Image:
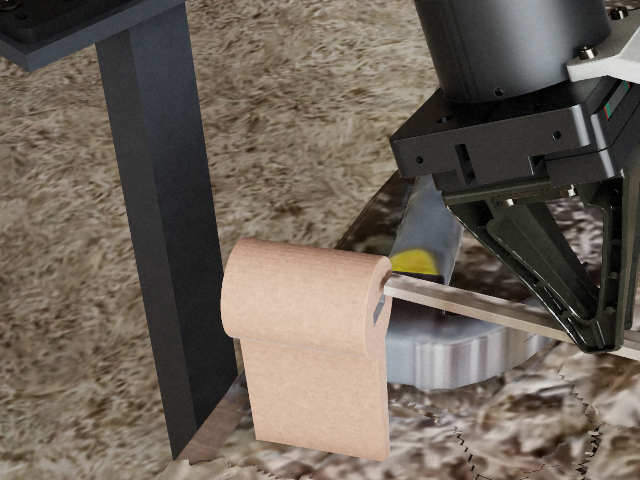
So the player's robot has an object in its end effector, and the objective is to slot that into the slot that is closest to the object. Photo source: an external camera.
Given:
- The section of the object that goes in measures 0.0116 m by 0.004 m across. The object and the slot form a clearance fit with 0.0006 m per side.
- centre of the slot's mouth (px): [379, 307]
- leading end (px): [387, 283]
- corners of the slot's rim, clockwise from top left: [383, 291], [384, 302], [374, 324], [374, 313]
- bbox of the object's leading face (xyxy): [381, 272, 392, 294]
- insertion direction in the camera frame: [-0.95, -0.13, 0.29]
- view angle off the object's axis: 73°
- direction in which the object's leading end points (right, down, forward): [-0.91, -0.22, 0.34]
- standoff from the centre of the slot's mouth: 2.3 mm
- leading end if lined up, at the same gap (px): [385, 308]
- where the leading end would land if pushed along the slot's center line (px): [380, 282]

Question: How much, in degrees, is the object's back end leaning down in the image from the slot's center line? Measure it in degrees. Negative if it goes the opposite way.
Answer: 6

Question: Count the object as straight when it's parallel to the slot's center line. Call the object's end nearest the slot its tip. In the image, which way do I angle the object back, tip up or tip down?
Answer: Tip down

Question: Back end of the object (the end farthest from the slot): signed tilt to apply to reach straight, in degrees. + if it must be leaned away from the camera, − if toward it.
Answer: 3°

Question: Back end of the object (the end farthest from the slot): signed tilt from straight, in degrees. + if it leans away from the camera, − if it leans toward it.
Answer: -3°

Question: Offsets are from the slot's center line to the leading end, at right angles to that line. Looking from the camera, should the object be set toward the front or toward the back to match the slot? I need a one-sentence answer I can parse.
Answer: It should be set toward the back.

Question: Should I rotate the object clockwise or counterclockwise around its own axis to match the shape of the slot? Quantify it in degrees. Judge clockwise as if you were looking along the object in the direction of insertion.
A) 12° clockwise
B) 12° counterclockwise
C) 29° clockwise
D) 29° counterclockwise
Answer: B
